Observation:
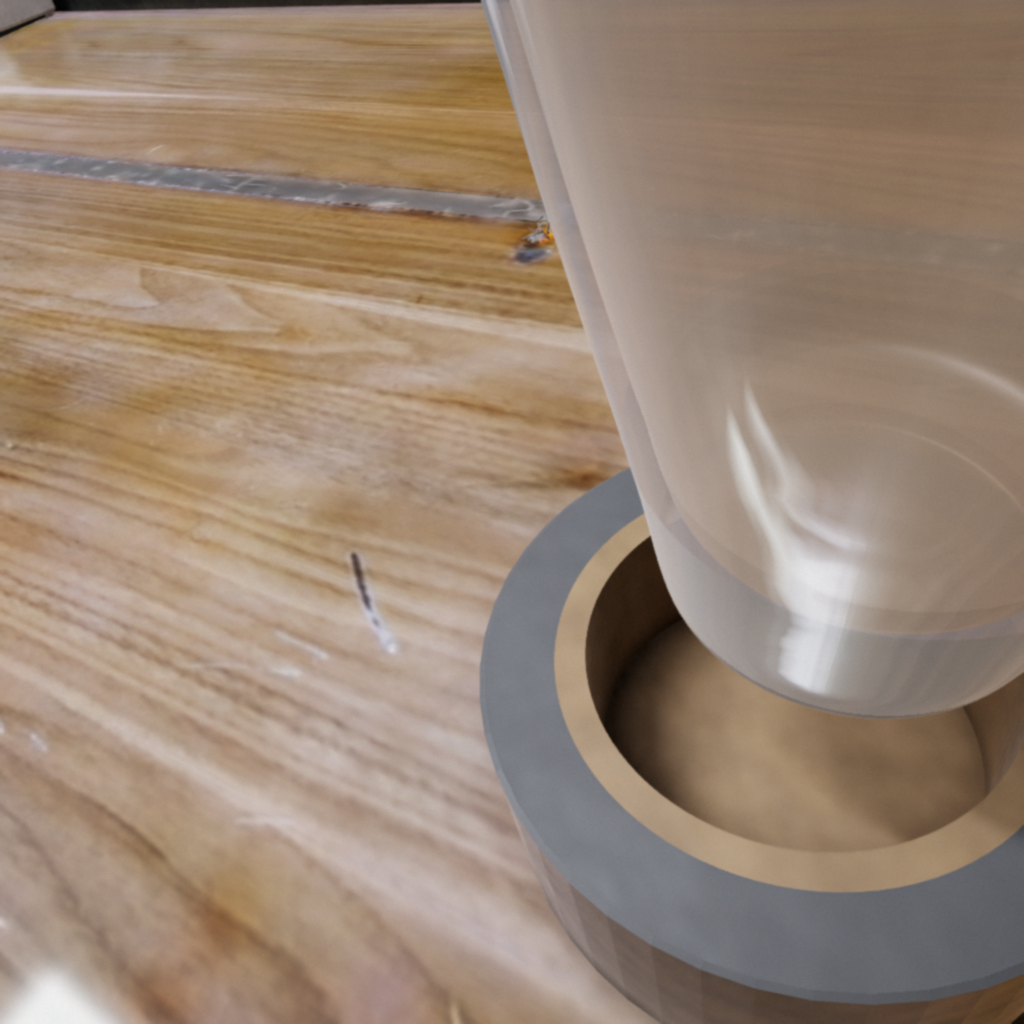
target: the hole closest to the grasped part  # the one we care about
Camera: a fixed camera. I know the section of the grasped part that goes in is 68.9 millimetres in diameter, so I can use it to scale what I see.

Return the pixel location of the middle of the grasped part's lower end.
[846, 551]
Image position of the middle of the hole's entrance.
[793, 644]
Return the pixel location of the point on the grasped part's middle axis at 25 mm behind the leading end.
[875, 446]
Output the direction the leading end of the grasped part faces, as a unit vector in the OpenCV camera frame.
[0.14, 0.62, 0.77]
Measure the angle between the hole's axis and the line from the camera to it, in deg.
36
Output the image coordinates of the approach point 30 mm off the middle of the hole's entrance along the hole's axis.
[806, 524]
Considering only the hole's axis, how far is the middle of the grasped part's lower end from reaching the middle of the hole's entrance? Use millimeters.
15.6 mm
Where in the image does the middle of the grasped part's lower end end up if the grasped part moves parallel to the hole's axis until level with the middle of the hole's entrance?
[837, 610]
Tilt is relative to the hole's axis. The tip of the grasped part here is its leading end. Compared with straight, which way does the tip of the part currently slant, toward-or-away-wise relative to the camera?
Away from the camera
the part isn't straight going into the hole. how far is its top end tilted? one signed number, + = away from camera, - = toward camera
-5°
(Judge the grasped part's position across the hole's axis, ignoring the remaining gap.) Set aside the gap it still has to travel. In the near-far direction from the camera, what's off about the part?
It's too far from the camera.
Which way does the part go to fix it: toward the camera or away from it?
Toward the camera, 8.7 mm.
